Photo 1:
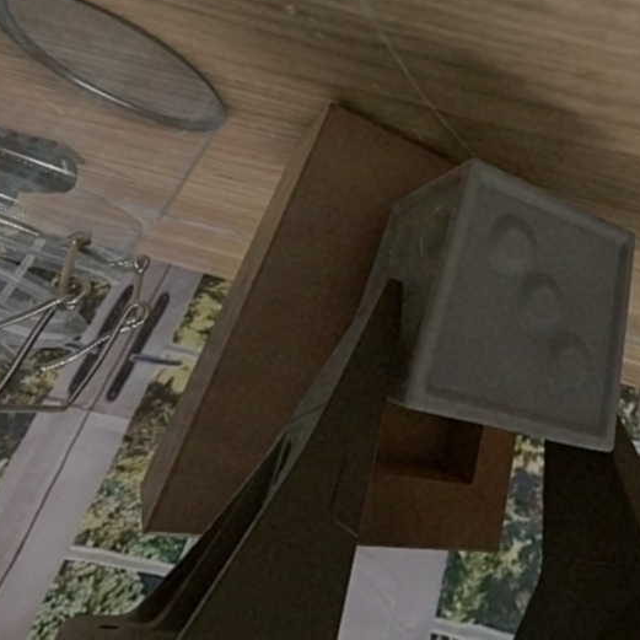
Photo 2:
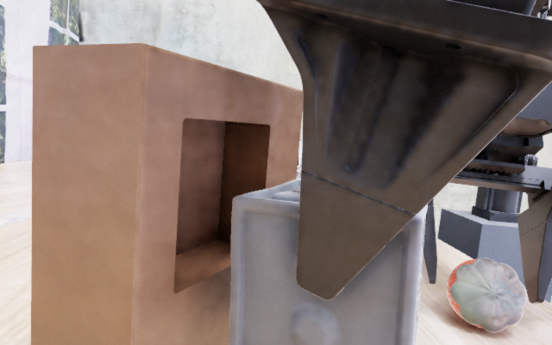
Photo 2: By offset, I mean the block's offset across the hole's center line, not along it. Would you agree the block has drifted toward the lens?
No

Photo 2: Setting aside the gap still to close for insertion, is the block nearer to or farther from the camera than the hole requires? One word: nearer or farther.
farther

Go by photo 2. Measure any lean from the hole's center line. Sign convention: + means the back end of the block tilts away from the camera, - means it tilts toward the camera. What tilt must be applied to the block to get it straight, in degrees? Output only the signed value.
-3

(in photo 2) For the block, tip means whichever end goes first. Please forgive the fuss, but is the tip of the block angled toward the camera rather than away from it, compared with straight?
Yes

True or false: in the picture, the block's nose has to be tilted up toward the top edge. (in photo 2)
True

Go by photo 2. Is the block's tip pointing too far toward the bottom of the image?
Yes

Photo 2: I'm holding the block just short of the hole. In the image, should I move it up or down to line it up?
up

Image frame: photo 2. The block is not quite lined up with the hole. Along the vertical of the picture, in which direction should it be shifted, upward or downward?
Upward
